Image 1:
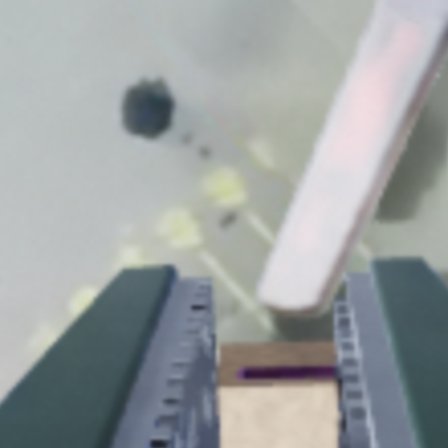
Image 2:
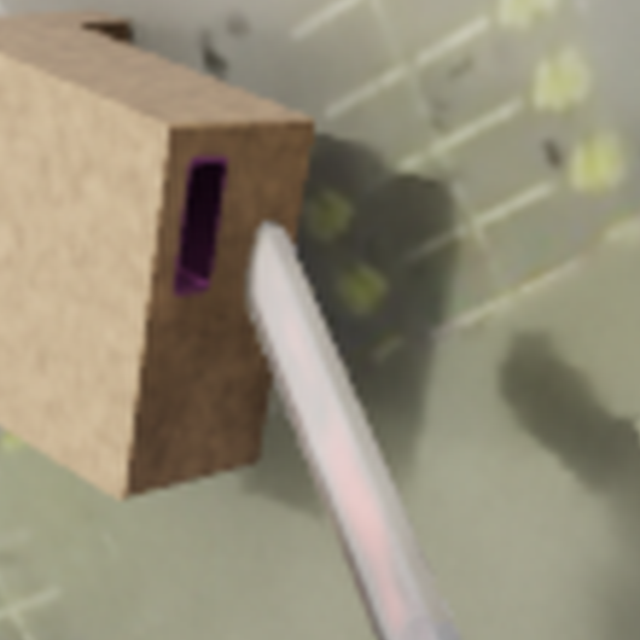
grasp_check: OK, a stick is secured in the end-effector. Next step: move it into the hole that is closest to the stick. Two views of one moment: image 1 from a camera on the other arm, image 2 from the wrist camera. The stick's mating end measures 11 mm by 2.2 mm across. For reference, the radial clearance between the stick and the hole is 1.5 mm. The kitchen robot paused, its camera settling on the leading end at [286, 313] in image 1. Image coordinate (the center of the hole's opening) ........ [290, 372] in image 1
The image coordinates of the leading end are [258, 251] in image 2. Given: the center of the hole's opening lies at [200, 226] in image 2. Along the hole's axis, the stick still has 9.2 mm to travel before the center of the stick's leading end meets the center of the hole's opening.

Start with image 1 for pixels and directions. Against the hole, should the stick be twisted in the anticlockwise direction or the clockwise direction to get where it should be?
clockwise
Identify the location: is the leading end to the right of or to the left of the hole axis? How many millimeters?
left, 0.3 mm
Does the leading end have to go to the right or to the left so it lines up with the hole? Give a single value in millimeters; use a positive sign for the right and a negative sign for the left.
+0.3
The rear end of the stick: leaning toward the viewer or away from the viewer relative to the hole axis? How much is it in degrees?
toward, 26°
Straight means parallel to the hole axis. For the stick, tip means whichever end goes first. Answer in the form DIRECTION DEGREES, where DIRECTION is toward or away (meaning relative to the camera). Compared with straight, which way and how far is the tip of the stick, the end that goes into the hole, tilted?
away 26
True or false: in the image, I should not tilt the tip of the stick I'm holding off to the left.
True
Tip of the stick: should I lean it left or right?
Right.
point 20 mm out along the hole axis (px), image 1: [286, 241]
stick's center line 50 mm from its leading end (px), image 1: [410, 32]
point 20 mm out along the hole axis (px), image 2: [332, 288]
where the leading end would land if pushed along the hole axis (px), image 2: [200, 224]
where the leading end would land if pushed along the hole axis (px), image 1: [288, 372]
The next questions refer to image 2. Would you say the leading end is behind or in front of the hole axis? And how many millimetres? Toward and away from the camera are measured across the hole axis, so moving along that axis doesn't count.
in front, 0.2 mm
